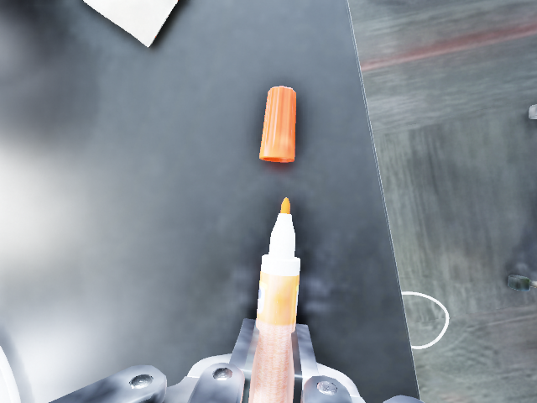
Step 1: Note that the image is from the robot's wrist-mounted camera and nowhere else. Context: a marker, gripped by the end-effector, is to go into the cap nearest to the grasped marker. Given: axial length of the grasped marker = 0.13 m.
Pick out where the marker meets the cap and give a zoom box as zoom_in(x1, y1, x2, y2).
zoom_in(210, 140, 370, 300)
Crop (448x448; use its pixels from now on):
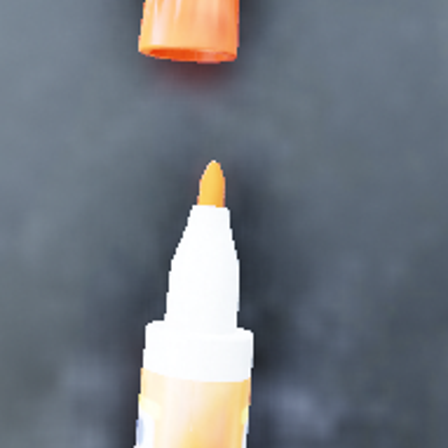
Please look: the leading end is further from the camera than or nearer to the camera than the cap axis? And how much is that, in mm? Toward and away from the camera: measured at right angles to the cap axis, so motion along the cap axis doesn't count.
Can't tell exactly from this view: somewhere between 1.0 mm further and 12.0 mm further. A closer look or another angle would help.
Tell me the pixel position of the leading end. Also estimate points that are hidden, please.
[214, 160]
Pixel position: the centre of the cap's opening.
[187, 55]
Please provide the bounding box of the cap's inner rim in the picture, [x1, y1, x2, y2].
[149, 48, 226, 60]
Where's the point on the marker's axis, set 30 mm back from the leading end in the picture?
[197, 362]
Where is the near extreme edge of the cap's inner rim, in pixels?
[187, 49]
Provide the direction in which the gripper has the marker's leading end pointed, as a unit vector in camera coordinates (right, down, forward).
[0.09, -0.99, 0.07]
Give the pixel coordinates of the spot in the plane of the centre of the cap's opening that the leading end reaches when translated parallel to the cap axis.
[222, 61]
